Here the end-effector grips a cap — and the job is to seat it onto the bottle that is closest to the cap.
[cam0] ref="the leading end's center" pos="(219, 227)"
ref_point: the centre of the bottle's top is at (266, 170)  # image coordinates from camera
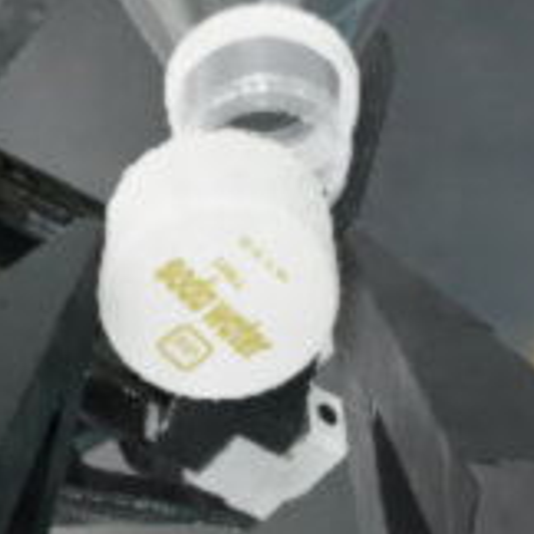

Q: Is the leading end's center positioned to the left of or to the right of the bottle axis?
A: Left
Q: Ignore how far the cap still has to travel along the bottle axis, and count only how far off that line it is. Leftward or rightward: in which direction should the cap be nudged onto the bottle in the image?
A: Rightward
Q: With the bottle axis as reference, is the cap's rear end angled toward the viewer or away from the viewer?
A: Toward
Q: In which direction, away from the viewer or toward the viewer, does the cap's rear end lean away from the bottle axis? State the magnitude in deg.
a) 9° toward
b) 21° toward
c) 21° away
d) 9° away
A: a
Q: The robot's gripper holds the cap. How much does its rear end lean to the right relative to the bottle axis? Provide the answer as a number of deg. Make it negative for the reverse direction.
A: 1
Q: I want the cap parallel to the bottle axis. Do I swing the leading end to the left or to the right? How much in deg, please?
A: 1° right
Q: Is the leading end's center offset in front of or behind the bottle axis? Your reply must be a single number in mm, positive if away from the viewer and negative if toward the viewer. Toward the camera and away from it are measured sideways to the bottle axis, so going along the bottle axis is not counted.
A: -3.4
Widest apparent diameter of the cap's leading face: 225 px
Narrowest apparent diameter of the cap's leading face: 195 px
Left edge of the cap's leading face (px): (105, 231)
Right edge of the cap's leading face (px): (332, 223)
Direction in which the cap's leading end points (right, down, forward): [-0.07, -0.38, 0.92]
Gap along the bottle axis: 16.8 mm
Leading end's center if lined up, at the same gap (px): (269, 245)
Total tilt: 9°
